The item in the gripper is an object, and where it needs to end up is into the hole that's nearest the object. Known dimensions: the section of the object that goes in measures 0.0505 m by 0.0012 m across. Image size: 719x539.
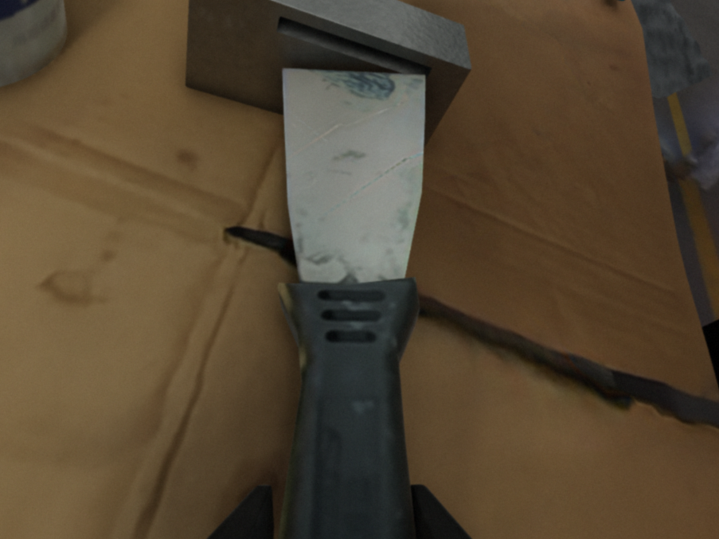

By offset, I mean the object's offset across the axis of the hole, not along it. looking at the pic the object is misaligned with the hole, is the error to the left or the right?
to the left

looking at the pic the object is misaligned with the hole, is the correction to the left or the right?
to the right

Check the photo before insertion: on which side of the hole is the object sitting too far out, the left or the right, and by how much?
The left, 1.0 mm

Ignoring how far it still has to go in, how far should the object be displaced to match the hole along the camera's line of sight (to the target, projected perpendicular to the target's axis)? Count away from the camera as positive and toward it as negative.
-6.4 mm

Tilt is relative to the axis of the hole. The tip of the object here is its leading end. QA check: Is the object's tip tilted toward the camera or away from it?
The tip is tilted 4° away from the camera.

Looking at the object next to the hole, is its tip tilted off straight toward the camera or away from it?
Its tip is tilted off away from the camera.

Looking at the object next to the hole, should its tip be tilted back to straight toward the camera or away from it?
Its tip should be tilted back toward the camera.

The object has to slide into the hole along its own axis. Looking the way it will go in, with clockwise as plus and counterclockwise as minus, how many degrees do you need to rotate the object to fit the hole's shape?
+17°
